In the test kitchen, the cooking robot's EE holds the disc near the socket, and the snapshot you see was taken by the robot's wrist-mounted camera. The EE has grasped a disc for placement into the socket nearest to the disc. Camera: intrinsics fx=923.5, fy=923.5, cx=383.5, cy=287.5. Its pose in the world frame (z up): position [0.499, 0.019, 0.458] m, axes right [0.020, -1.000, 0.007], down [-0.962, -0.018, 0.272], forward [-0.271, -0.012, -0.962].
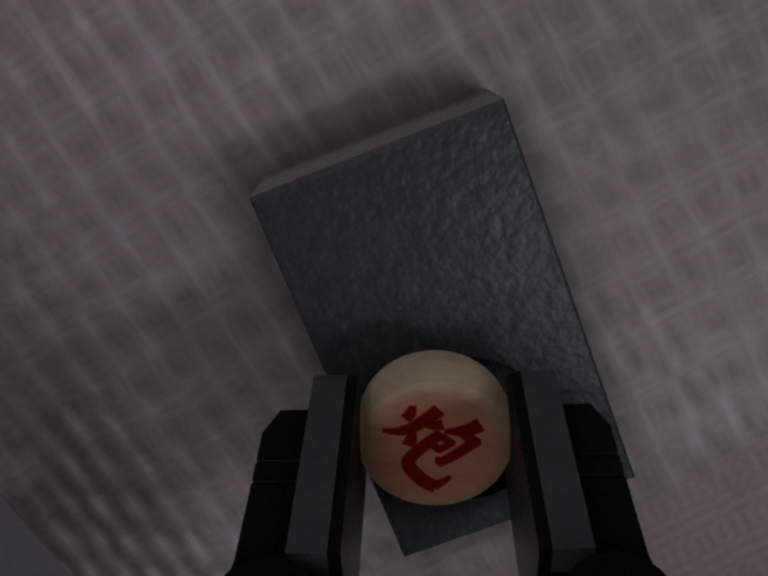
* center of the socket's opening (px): [468, 429]
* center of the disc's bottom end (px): [433, 408]
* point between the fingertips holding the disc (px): [434, 447]
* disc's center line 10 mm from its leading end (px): [435, 446]
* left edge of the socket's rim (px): [393, 443]
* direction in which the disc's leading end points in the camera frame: [0.02, -0.47, 0.88]
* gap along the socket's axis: 7.0 mm
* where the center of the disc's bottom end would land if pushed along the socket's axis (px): [431, 391]
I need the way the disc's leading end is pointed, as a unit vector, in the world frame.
[0.22, -0.02, -0.98]
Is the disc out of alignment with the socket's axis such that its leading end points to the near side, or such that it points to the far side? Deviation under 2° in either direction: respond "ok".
near side
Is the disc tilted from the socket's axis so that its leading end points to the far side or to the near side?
near side
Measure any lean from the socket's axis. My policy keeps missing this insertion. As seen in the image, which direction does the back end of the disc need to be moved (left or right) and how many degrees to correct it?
Right, 4 degrees
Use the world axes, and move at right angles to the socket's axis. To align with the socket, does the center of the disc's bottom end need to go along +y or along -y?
-y
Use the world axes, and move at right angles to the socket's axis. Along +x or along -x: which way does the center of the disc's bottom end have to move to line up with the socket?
-x
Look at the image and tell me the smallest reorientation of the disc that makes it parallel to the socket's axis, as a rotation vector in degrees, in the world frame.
[1, 13, 0]
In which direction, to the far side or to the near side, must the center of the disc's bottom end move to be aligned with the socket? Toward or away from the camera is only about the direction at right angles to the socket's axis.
far side
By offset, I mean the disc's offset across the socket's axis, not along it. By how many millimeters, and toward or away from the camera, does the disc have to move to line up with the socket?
8.0 mm away from the camera.
